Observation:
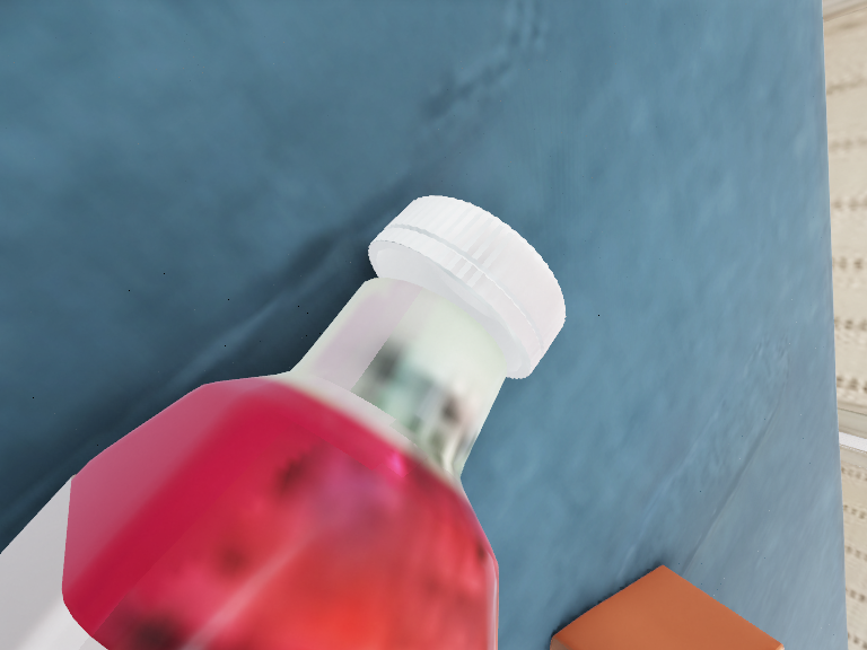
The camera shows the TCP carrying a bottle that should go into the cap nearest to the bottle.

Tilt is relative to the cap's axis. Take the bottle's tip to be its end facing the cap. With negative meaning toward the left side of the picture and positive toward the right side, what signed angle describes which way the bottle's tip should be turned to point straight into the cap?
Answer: +7°
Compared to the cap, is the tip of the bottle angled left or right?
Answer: Left.
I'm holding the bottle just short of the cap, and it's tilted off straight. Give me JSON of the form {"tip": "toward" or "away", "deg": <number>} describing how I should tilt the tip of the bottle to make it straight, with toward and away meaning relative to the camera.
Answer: {"tip": "toward", "deg": 9}
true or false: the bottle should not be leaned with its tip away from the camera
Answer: true
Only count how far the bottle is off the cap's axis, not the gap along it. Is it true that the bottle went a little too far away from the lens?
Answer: Yes
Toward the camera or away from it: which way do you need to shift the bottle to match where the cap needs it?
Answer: Toward
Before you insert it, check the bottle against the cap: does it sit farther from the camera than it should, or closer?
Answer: Farther
